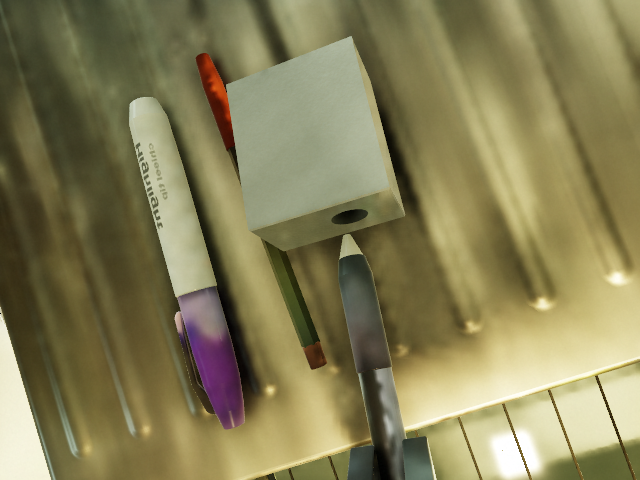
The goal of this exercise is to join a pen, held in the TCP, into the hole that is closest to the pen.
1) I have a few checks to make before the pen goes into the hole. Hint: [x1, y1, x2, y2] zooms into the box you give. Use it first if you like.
[280, 200, 450, 370]
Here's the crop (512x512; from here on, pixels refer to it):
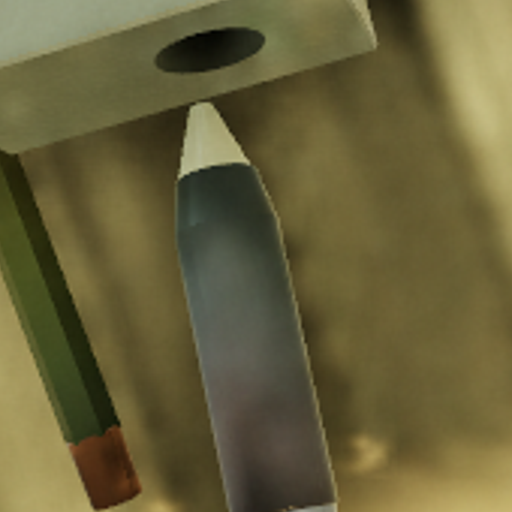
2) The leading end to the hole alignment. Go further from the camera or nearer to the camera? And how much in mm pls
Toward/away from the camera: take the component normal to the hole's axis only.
Nearer, 5.4 mm
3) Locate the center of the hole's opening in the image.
(209,51)
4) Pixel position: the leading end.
(200,105)
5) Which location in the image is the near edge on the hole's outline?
(205,31)
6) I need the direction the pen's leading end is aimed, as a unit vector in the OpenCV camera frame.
[-0.18, -0.94, 0.30]
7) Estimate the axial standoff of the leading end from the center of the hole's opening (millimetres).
3.9 mm
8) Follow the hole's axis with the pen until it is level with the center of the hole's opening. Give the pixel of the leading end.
(193,72)
